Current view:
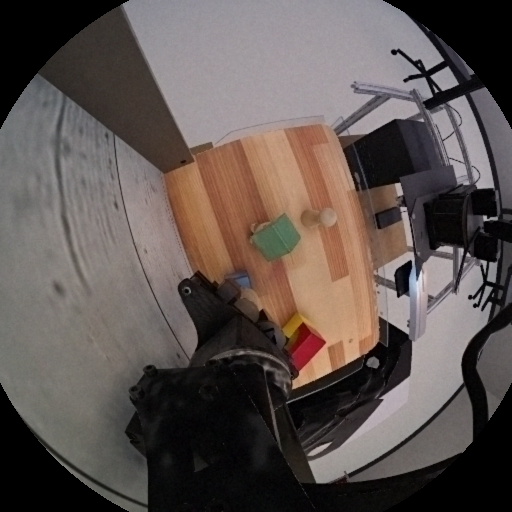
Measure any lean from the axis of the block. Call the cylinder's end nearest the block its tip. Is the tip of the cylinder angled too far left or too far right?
Too far right
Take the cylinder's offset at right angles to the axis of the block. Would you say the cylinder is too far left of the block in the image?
No
